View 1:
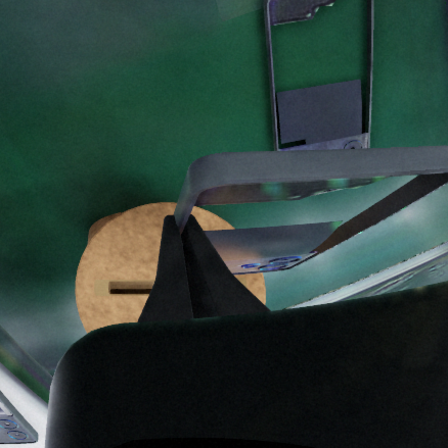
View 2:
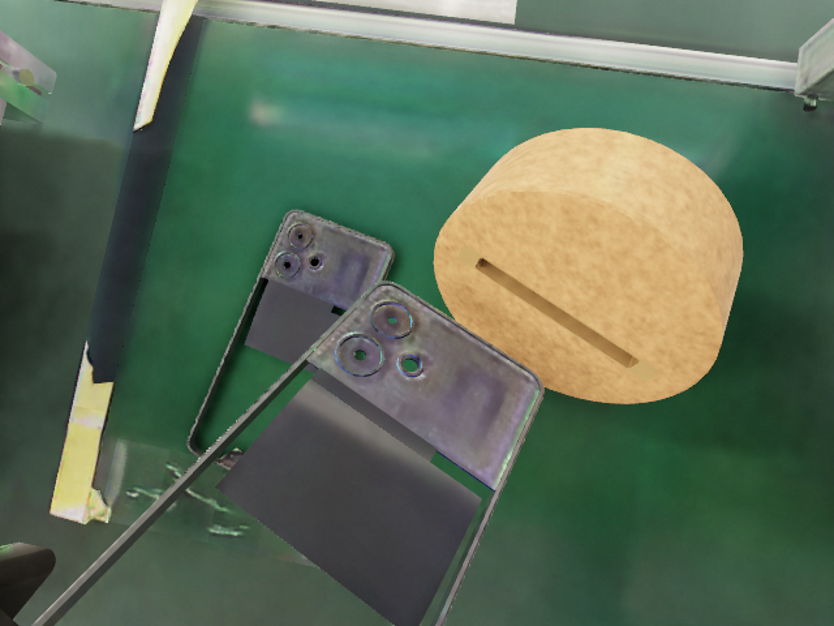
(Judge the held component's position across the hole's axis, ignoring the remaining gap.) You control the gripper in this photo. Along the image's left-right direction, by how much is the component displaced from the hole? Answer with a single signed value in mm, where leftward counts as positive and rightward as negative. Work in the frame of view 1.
-25.5 mm
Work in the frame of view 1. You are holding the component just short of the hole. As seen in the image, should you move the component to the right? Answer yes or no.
No
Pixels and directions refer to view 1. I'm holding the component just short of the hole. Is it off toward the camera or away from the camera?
It's off away from the camera.
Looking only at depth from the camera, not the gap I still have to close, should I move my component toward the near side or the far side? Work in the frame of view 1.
Toward the near side.
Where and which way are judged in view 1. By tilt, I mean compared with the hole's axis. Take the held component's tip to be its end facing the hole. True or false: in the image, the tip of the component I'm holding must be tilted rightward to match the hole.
True
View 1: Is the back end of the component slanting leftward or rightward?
It slants rightward.
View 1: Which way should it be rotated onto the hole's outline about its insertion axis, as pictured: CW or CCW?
CW
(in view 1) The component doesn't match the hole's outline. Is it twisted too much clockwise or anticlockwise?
anticlockwise
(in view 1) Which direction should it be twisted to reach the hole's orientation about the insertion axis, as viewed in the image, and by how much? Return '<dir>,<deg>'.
clockwise,2
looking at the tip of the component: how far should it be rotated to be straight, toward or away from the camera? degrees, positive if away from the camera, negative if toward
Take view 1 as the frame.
-8°
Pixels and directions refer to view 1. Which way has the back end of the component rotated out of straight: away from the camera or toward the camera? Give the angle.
Toward the camera, 8°
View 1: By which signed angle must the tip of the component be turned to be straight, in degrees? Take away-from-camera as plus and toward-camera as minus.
-8°
